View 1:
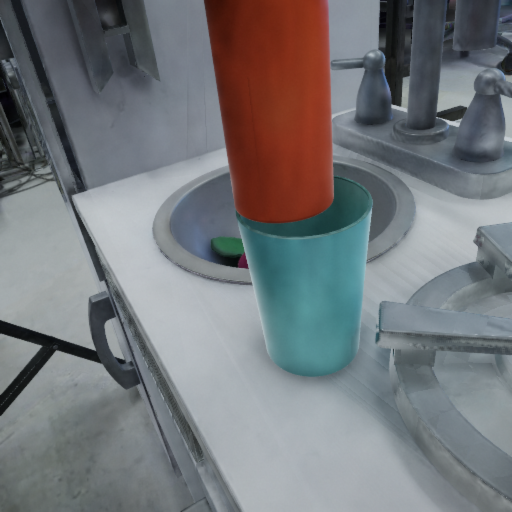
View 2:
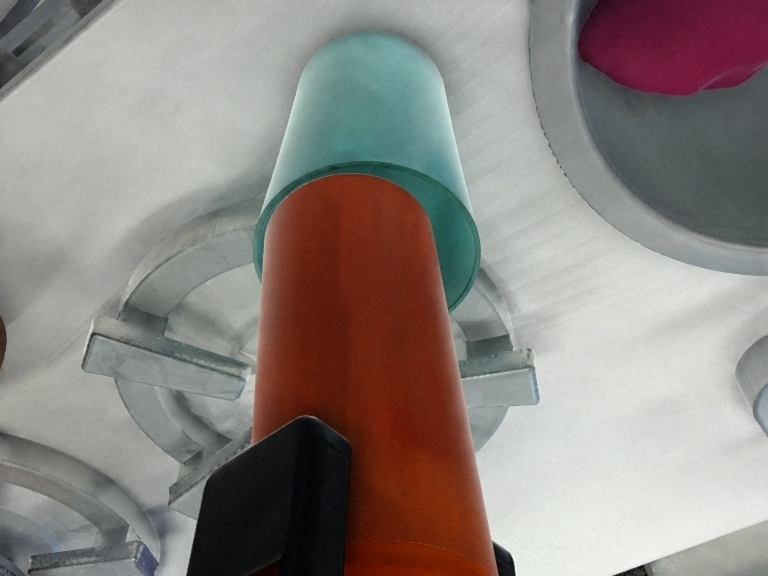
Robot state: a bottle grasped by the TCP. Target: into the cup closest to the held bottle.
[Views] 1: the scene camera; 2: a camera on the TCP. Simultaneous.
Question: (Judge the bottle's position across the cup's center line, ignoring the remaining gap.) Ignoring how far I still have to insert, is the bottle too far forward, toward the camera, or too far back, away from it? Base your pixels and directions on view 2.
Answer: It's too far forward.
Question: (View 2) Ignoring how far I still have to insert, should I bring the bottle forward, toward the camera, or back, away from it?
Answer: I should bring it back.
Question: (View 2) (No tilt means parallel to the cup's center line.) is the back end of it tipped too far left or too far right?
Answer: right
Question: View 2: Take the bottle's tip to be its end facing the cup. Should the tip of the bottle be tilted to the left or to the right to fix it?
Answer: The tip should be tilted to the right.
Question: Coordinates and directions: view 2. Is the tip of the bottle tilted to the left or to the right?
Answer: The tip is tilted to the left.
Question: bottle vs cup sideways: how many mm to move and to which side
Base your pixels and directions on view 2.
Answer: 3.7 mm, right
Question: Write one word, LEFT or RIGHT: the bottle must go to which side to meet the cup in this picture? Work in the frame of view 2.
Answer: RIGHT
